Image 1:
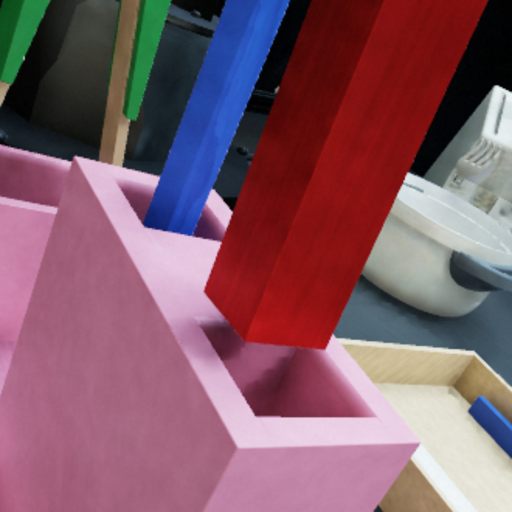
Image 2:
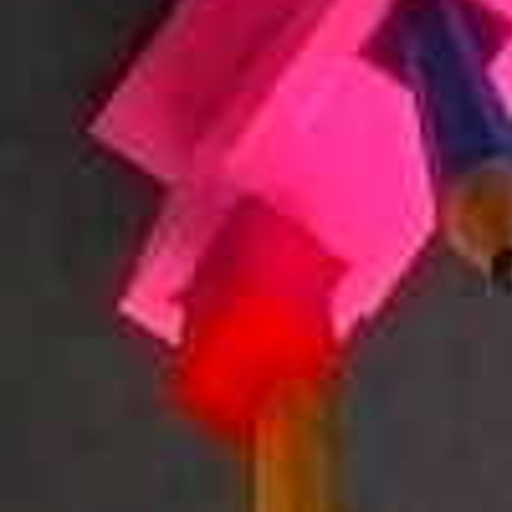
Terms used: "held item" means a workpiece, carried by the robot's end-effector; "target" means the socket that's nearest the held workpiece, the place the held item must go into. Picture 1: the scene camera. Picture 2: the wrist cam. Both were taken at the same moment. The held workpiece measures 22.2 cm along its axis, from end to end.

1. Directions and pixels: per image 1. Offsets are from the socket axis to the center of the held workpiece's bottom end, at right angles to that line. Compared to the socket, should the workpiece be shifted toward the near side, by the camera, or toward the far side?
Toward the near side, 1 mm.
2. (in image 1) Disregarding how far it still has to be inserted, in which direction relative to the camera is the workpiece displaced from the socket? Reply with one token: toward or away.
away
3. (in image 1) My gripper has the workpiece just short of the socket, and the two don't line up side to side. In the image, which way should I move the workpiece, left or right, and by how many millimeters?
Right, 6 mm
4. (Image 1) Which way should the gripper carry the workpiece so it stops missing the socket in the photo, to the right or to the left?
It should carry it to the right.
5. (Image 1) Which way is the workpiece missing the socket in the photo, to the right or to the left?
It's missing it to the left.
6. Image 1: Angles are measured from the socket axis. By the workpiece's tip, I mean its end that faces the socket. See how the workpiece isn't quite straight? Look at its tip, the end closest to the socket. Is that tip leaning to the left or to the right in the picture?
Right
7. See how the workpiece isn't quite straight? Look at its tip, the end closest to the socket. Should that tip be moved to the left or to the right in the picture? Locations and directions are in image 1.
Left
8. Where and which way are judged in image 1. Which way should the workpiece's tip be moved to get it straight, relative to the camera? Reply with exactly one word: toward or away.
away
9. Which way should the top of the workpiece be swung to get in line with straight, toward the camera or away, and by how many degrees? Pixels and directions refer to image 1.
Toward the camera, 4°
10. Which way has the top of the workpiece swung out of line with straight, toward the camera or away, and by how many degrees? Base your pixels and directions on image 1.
Away from the camera, 4°
